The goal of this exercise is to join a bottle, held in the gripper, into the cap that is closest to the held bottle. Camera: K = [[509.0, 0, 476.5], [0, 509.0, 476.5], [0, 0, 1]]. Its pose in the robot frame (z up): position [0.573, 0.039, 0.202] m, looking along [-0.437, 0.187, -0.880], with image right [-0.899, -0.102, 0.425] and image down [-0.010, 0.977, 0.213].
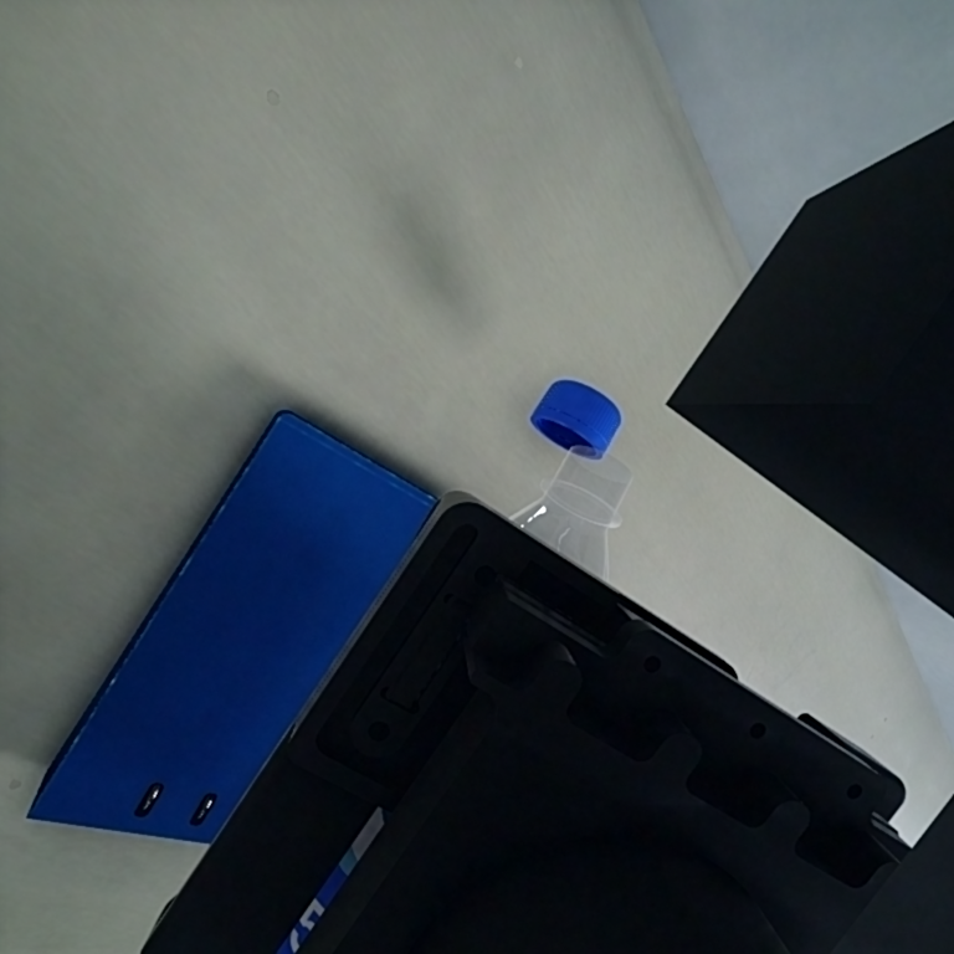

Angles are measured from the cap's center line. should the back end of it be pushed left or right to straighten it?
left

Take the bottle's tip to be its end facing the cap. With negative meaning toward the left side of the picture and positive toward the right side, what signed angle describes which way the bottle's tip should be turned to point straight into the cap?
+2°
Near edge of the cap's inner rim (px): x=569, y=428
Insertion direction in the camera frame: [0.52, -0.85, 0.11]

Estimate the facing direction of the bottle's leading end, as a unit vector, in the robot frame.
[-0.53, -0.83, -0.16]
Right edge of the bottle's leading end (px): x=631, y=480
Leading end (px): x=600, y=464

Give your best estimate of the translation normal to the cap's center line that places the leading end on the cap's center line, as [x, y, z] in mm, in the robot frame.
[9.6, -4.7, -12.9]
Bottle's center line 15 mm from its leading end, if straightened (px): x=580, y=498
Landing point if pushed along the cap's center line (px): x=605, y=456

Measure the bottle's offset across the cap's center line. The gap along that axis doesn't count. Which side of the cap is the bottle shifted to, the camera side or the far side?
The camera side, 3.9 mm.

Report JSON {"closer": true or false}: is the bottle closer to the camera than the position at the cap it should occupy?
{"closer": true}
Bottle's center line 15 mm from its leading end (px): x=582, y=498
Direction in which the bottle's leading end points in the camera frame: [0.50, -0.84, 0.21]
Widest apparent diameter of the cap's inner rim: 68 px
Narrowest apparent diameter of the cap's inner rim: 18 px

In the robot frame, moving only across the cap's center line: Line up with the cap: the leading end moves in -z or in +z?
-z

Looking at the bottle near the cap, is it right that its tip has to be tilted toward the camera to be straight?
Yes

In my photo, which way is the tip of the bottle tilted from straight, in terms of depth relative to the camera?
Away from the camera
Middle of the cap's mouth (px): x=565, y=437
